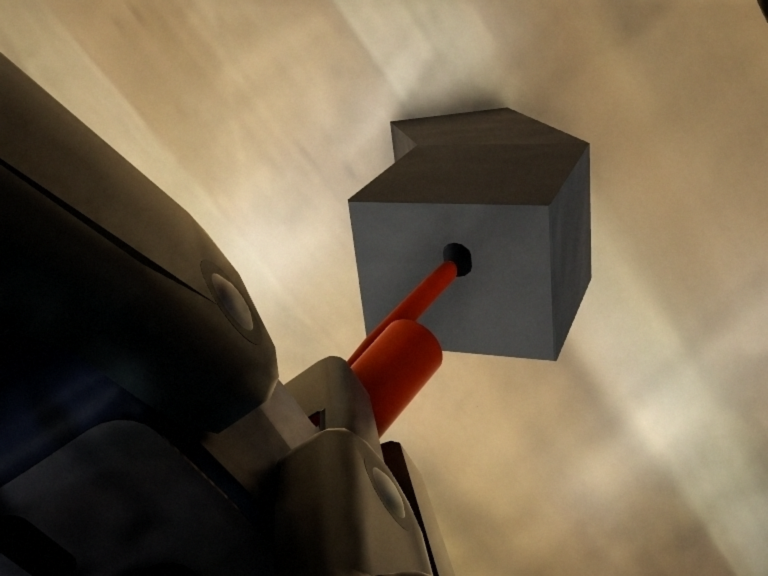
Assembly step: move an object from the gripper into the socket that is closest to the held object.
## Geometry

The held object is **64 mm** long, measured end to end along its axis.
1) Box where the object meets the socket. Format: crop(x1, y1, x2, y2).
crop(350, 230, 520, 400)
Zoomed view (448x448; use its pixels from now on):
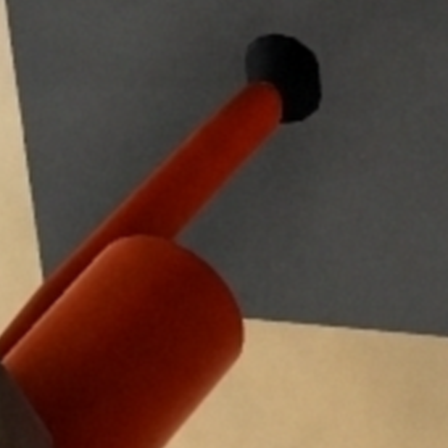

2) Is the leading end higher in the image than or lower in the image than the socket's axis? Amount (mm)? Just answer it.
0.1 mm lower

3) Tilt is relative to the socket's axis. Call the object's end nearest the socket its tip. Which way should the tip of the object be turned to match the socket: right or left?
Left

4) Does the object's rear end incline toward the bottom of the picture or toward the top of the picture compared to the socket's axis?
Down

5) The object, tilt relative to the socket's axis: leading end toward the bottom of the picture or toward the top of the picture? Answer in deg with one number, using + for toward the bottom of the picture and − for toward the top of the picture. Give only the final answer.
-7.4
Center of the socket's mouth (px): [283, 79]
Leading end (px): [268, 98]
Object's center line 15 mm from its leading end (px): [154, 220]
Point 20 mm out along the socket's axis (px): [177, 213]
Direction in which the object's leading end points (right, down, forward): [0.50, -0.49, 0.71]
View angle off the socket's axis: 29.1°
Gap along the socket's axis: 2.9 mm
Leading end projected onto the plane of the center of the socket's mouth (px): [282, 80]
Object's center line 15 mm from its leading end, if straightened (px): [189, 199]
